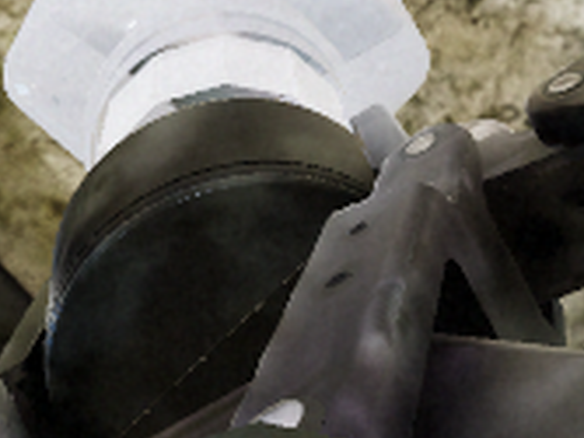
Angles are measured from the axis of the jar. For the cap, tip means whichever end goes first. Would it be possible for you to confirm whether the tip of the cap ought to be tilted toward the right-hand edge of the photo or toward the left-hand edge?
It ought to be tilted toward the right-hand edge.
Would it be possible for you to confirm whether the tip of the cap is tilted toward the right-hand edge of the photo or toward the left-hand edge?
It is tilted toward the left-hand edge.
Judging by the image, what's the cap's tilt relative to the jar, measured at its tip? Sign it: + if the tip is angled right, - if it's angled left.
-5.2°
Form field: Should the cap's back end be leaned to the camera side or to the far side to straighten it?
The back end should be leaned 2.8° to the camera side.
